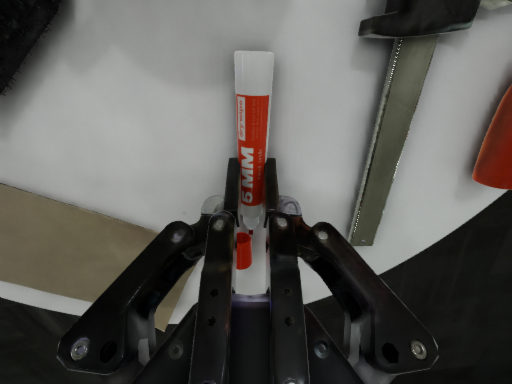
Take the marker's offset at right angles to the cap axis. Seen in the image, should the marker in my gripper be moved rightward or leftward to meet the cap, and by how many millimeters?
Leftward, 7 mm
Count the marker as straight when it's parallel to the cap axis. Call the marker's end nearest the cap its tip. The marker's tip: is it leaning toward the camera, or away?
away
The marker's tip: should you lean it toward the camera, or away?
toward
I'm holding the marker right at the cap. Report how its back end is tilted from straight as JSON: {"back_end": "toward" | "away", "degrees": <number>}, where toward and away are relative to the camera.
{"back_end": "toward", "degrees": 5}
